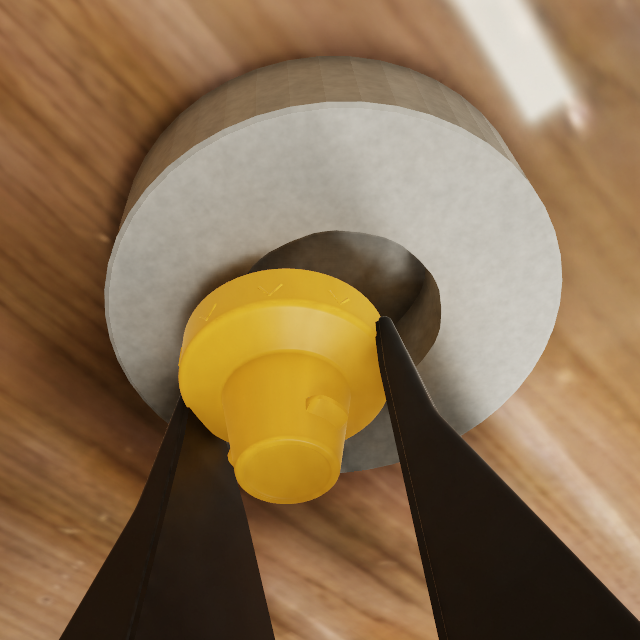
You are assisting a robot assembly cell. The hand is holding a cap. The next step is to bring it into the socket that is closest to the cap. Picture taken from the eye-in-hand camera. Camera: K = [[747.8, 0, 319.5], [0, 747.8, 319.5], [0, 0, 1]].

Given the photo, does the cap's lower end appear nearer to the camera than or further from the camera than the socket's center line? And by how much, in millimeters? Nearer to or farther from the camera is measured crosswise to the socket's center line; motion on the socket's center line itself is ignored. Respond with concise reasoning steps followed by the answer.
Leading end at (285, 350), socket at (336, 322)
Gap along the axis ≈ 5.9 mm
Pushed straight in, it lands at (285, 332)
Its miss has a component of 4.7 px further from the camera
Scale that way ≈ 3.87 px/mm
Offset = 4.7 / 3.87 = 1.2 mm
So: 1.2 mm further

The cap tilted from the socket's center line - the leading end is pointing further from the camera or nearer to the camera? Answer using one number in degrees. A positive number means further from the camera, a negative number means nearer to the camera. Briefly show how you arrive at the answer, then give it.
If it were straight, the cap would be seen about 39° from end-on
It's seen about 42° from end-on
Its rear end leans 42 - 39 = 3° further from the camera, so its leading end points nearer to the camera
So: -3
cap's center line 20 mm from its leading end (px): (286, 425)
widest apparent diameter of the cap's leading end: 204 px
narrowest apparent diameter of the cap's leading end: 151 px
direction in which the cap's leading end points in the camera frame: [-0.05, -0.64, 0.76]
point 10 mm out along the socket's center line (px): (340, 354)
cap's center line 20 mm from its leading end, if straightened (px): (288, 421)
